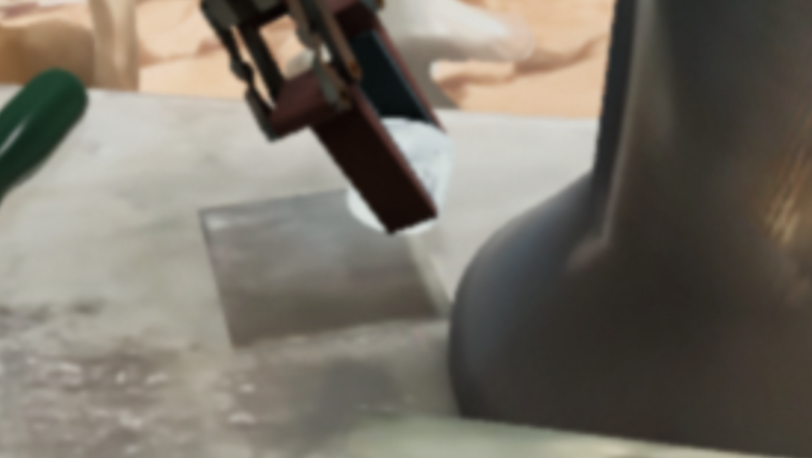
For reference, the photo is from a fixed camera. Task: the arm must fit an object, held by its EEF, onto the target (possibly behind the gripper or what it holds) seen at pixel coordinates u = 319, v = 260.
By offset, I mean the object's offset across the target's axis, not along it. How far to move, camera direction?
26.8 mm toward the camera.
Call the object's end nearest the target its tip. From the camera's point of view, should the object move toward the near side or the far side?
Toward the near side.
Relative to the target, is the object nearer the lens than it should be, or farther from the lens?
Farther
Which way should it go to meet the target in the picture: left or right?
Left
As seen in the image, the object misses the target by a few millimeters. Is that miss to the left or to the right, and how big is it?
To the right, 27.8 mm
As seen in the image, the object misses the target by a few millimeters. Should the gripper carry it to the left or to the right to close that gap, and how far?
To the left, 27.8 mm
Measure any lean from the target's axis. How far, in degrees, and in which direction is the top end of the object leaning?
4° to the right
